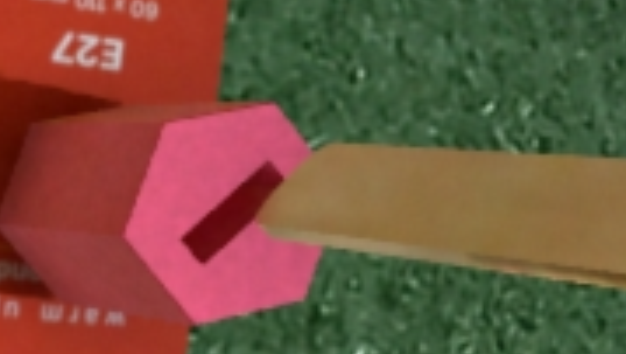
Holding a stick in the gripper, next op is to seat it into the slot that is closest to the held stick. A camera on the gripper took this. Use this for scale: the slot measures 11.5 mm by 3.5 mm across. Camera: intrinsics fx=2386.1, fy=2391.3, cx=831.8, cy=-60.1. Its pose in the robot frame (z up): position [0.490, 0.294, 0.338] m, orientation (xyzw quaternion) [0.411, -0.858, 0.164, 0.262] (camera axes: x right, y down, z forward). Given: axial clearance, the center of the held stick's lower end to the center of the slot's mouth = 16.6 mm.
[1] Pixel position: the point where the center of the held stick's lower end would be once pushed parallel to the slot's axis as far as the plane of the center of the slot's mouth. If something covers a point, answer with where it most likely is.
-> (220, 186)
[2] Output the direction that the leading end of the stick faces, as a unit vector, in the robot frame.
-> [0.00, -0.02, -1.00]
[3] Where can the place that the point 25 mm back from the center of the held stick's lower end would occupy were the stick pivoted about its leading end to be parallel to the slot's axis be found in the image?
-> (412, 195)
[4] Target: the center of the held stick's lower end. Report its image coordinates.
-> (290, 189)
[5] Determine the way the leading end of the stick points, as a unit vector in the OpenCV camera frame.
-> [-0.57, 0.05, 0.82]
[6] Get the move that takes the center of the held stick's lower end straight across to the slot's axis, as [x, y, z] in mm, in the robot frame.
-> [-2.9, 0.4, 0.0]
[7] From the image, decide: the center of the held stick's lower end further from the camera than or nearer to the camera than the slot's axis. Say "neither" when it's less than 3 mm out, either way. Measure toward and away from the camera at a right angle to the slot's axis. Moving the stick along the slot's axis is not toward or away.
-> neither
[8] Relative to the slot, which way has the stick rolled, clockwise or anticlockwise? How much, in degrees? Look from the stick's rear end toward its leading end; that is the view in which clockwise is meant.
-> 6° anticlockwise
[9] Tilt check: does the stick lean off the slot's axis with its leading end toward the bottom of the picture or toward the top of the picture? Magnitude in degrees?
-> 1° up
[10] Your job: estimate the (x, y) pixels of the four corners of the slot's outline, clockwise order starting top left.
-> (179, 238), (269, 158), (290, 186), (202, 266)
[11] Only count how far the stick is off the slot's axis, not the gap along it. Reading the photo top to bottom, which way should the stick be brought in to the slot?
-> Toward the bottom
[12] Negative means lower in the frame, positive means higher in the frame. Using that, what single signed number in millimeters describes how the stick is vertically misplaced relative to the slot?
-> +2.4 mm
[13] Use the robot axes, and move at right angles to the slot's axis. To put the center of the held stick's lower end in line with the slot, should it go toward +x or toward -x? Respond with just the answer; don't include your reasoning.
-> -x
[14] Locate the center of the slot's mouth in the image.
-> (236, 212)
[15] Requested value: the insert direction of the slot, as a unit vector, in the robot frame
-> [0.00, 0.00, -1.00]
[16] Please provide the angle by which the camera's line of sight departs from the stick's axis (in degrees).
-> 22
